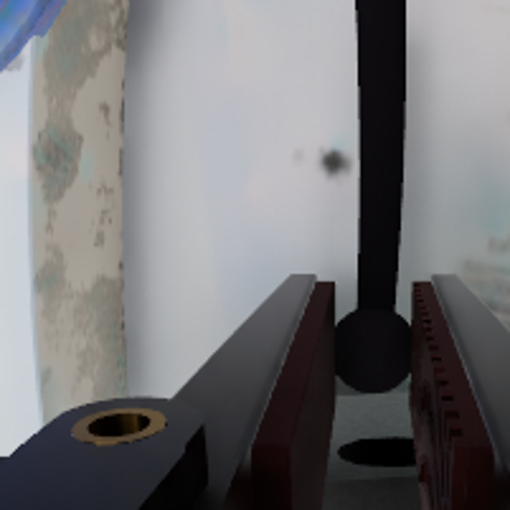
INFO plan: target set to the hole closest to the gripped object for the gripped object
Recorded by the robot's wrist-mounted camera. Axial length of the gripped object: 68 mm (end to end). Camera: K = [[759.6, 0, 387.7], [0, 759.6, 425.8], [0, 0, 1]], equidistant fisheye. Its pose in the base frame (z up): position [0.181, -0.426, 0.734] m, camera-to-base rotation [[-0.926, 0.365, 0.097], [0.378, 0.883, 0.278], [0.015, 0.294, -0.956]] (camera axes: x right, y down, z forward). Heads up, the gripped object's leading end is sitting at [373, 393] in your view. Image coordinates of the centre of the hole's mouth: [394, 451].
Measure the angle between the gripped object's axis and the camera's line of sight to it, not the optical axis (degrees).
74.7°

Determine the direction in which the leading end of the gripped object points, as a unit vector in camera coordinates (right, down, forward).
[-0.01, 0.95, 0.31]

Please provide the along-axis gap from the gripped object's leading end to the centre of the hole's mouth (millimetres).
9.5 mm

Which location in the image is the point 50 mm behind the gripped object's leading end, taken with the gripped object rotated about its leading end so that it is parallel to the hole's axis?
[369, 85]

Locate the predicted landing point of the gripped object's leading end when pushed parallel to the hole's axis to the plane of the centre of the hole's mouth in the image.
[374, 448]

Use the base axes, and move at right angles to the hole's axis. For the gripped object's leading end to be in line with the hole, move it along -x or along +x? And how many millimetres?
-x, 3.2 mm

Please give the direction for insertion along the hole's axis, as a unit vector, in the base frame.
[0.37, 0.93, 0.00]

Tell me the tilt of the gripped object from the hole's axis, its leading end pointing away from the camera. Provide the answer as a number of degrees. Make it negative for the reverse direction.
0.7

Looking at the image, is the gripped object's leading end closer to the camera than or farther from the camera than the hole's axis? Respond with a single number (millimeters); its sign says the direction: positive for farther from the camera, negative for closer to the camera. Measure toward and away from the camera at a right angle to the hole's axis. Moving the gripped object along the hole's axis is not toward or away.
1.8

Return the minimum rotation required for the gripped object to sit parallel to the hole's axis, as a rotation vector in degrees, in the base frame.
[1, 0, 1]

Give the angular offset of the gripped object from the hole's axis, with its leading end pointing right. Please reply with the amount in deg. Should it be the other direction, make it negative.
-0.9

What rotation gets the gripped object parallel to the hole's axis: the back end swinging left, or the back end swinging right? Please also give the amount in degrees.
left, 0.9°

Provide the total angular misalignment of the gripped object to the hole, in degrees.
1.1°
